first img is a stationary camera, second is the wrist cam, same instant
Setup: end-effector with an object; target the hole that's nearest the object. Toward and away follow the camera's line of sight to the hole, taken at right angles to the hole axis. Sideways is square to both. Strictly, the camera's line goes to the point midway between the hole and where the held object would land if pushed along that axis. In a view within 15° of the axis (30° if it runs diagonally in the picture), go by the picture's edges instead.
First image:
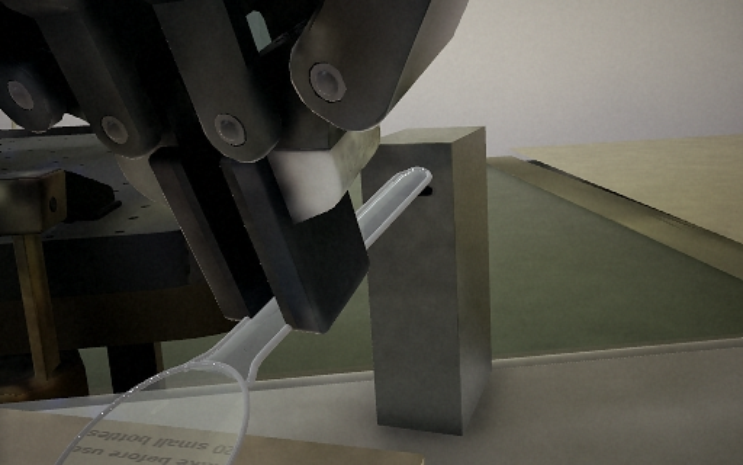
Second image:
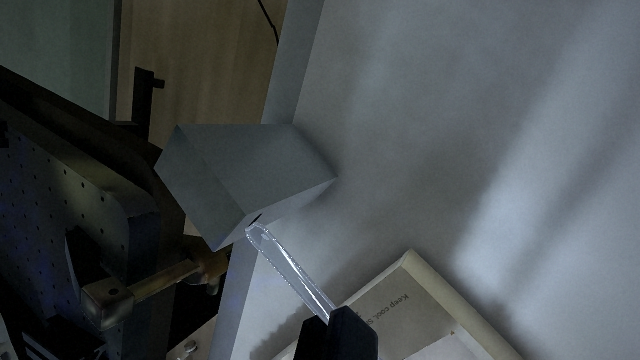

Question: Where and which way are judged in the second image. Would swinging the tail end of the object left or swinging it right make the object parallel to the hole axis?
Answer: left

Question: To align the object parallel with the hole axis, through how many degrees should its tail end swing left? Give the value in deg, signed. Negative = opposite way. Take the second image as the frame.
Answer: 4

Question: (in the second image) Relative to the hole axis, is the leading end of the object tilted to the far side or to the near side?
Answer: near side

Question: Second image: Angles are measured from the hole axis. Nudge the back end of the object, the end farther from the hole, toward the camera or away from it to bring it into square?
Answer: Toward the camera

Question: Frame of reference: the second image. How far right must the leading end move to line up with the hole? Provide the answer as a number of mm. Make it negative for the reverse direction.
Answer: 2

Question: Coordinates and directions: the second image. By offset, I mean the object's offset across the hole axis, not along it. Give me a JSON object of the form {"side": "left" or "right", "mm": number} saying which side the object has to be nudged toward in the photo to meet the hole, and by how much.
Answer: {"side": "right", "mm": 2}

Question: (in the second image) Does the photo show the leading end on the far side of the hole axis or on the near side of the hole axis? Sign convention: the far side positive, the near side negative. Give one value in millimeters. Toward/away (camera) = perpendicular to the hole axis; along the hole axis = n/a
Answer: -6

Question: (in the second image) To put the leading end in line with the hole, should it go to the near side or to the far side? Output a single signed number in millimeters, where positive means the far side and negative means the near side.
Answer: 6

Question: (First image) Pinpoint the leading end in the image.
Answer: x=419, y=169

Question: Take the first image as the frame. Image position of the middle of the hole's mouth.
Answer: x=411, y=190

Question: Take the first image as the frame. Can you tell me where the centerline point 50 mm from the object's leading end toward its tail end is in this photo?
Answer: x=316, y=275

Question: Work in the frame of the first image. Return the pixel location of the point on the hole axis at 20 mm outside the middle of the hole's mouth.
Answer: x=386, y=205

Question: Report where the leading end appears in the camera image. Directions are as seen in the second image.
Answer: x=249, y=225

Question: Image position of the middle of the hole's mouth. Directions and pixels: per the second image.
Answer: x=253, y=222

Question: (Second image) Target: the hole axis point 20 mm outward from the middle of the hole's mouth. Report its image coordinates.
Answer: x=283, y=262

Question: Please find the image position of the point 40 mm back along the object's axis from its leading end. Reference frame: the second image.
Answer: x=315, y=299

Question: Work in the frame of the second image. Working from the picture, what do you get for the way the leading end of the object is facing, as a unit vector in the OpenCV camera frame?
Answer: [-0.62, -0.77, -0.16]

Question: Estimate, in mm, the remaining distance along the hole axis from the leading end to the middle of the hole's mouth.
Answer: 1 mm

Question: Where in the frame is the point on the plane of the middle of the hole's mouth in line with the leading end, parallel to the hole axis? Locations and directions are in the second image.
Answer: x=247, y=222

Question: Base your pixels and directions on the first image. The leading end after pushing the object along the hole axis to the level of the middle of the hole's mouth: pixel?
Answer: x=420, y=168

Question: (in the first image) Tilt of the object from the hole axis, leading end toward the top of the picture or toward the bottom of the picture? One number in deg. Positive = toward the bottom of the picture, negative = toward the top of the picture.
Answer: -10

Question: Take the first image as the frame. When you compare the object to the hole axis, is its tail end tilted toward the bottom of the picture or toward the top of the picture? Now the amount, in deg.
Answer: down, 10°
